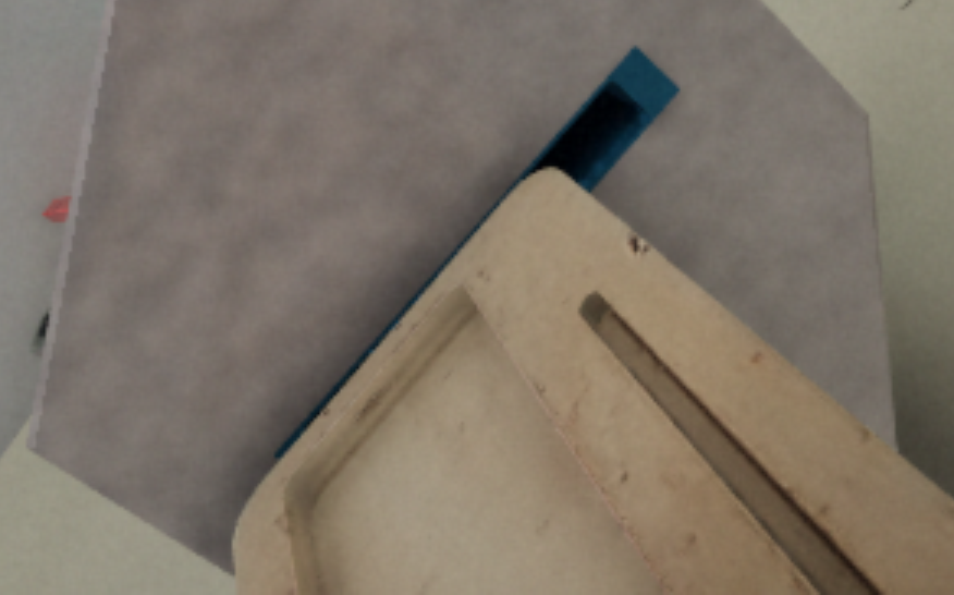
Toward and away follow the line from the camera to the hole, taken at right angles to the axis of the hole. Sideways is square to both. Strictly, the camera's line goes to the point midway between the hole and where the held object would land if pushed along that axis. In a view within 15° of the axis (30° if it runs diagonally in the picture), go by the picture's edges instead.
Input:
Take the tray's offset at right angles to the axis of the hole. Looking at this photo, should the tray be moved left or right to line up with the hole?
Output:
It should be moved right.
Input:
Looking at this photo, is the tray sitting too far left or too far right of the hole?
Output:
It's sitting too far left.
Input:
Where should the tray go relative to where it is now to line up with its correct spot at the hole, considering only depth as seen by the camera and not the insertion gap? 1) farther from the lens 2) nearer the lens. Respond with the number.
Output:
2
